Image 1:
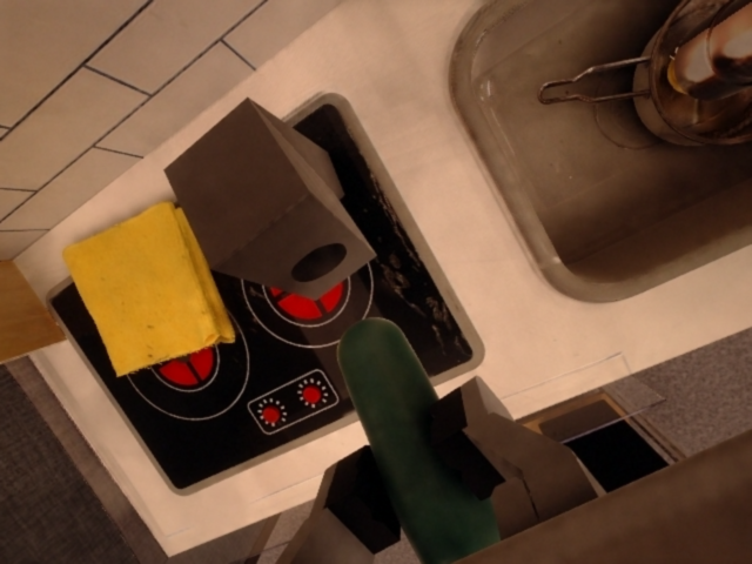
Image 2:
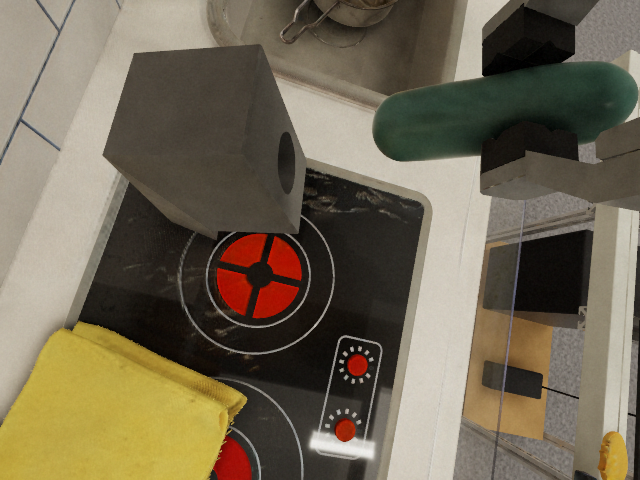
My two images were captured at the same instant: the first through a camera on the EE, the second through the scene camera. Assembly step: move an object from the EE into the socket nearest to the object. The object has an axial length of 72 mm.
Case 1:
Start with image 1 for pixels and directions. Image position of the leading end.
(360, 324)

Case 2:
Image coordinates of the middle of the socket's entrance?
(320, 263)

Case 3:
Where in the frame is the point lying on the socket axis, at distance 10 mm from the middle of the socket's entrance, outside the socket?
(331, 282)

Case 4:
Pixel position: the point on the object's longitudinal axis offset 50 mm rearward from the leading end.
(433, 481)

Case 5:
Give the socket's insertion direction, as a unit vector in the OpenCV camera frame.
[-0.53, -0.79, 0.31]

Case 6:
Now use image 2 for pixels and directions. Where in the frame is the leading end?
(373, 130)

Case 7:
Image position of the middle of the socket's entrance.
(287, 162)

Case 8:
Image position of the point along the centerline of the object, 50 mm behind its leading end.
(538, 110)

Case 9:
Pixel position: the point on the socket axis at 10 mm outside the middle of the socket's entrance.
(311, 162)

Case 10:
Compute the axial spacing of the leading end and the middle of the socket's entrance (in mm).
35 mm

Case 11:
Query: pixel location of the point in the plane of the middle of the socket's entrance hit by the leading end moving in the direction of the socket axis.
(278, 132)

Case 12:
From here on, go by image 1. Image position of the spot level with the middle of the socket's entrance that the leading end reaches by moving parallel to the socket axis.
(312, 246)

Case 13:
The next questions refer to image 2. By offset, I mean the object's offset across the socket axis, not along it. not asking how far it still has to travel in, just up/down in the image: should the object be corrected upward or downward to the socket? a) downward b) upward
a

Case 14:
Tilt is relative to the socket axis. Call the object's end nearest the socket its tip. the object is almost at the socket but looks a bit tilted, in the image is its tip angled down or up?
its tip is angled down.

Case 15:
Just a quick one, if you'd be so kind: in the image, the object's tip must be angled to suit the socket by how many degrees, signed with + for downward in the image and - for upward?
-4.9°

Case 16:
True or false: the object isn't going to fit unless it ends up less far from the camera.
False

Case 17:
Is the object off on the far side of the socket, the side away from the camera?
No

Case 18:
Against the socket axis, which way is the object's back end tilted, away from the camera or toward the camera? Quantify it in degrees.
toward, 13.0°
